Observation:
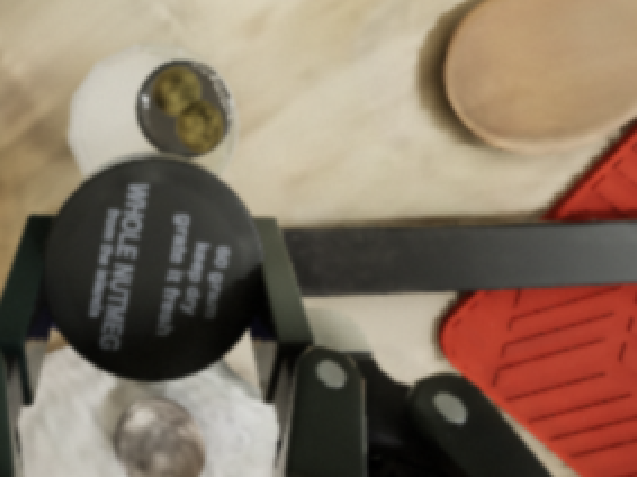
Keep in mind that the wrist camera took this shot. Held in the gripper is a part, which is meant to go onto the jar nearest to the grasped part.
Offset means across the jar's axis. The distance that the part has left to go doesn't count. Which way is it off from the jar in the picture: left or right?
Right
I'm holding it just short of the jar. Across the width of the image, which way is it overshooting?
To the right.
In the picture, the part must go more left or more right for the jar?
More left
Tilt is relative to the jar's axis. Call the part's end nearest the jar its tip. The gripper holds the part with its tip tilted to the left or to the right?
The tip is tilted to the left.
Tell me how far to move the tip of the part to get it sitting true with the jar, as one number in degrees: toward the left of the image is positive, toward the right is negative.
-12°
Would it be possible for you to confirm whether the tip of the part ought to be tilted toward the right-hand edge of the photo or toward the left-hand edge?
It ought to be tilted toward the right-hand edge.
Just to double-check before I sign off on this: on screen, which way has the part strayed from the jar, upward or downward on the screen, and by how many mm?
Downward, 29.9 mm
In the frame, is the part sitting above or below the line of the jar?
Below
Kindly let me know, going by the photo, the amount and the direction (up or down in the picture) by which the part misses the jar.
Down, 29.9 mm
